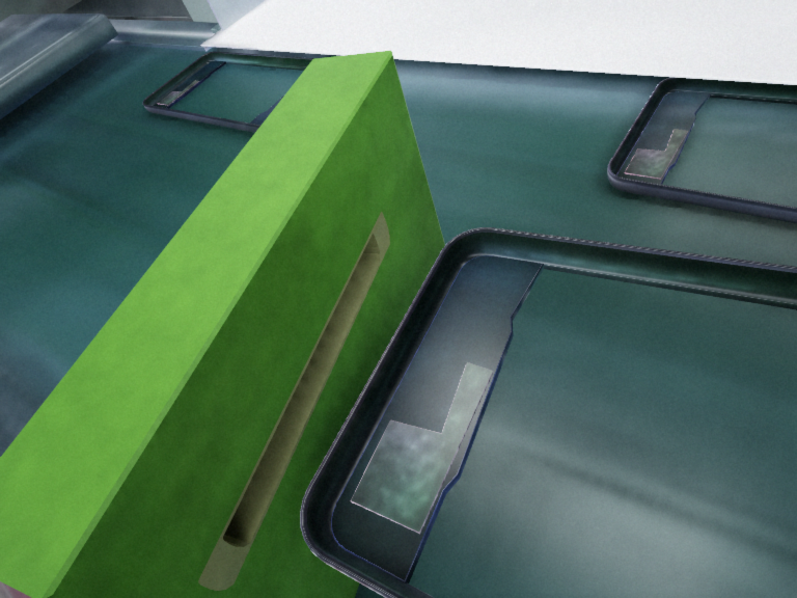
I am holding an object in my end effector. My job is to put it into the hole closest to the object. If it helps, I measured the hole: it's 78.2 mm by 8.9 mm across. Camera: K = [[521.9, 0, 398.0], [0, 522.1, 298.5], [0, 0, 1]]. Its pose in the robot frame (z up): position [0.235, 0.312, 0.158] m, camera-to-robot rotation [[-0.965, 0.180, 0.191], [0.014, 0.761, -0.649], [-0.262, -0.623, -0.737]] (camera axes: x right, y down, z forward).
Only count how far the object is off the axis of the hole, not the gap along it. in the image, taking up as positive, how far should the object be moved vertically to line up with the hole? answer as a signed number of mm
-3.5 mm
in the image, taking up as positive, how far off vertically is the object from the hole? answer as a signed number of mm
+3.5 mm
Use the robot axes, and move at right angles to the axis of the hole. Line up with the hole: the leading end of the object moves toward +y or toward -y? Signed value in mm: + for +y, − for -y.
2.2
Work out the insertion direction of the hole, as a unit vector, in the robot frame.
[0.94, -0.34, 0.00]
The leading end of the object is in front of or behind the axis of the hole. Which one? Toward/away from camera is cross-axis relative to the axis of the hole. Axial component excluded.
In front
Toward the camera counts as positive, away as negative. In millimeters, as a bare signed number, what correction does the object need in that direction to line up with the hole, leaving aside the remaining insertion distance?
-1.6
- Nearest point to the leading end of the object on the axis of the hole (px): (387, 379)
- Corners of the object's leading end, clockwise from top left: (448, 235), (455, 257), (310, 525), (291, 511)
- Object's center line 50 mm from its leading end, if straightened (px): (649, 403)
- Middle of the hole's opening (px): (319, 368)
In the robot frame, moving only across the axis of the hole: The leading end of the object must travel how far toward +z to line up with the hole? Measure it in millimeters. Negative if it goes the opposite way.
-3.0
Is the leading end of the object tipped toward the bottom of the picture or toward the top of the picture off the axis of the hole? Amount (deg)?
Up, 7°
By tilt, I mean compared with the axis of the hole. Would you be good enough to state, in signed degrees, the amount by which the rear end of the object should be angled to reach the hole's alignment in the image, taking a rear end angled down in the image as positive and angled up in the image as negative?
-7°
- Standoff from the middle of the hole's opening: 17.2 mm
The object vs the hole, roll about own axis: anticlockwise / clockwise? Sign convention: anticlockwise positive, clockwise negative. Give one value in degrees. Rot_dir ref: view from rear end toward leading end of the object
1
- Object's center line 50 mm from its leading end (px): (643, 438)
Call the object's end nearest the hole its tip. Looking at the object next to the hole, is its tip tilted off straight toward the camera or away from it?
Its tip is tilted off away from the camera.
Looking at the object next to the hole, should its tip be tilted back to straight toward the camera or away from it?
Its tip should be tilted back toward the camera.
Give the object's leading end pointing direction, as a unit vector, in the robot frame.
[0.88, -0.48, -0.03]
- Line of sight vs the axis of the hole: 59°
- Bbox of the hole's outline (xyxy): [221, 232, 382, 553]
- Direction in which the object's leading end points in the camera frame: [-0.85, -0.19, 0.50]
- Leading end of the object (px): (387, 362)
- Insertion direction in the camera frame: [-0.91, -0.09, 0.40]
